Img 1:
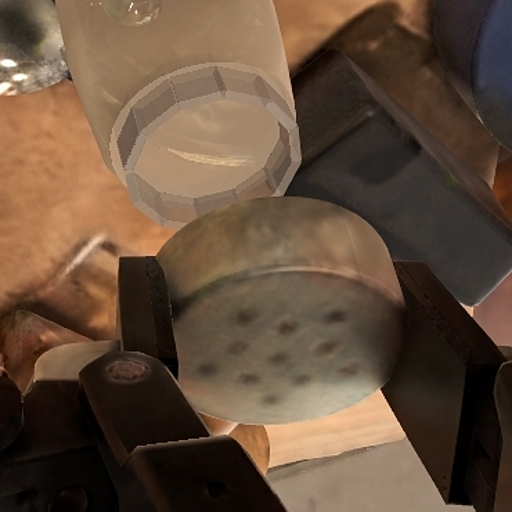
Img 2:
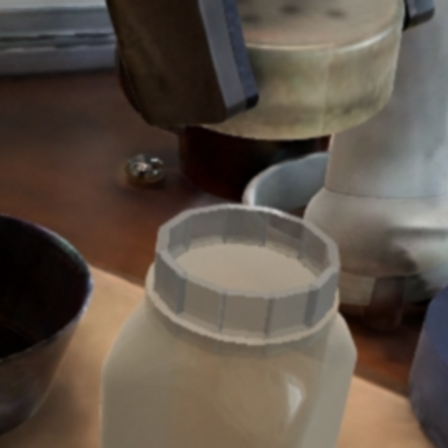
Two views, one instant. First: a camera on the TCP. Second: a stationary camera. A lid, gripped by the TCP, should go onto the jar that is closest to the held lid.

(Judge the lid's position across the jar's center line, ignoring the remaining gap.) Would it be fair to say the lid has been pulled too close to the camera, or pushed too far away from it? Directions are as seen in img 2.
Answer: pushed
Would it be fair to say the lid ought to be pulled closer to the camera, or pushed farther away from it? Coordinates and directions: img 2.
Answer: pulled
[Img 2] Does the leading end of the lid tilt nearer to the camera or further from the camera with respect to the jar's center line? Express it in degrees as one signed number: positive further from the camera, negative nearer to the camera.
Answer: 6.7
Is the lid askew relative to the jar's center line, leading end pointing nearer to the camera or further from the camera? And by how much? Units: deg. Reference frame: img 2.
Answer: further, 6.7 degrees
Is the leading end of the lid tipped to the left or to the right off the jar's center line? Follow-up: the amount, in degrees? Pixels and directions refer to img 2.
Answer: right, 3.5 degrees
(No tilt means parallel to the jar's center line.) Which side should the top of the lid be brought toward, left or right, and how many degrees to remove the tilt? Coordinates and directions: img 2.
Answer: Right, 3.5°
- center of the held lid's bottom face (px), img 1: x=266, y=280
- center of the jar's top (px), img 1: x=213, y=165
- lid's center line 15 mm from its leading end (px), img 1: x=279, y=350
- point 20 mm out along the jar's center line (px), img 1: x=239, y=236
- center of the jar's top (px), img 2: x=248, y=246
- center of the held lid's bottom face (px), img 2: x=272, y=82
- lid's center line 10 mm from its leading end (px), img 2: x=276, y=26
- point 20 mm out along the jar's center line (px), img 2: x=260, y=148
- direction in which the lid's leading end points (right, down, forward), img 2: [0.00, 0.75, 0.66]
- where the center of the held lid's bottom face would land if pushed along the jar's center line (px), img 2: x=251, y=242
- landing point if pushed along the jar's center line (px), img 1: x=222, y=162
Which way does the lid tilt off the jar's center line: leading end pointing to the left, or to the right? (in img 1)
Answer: right
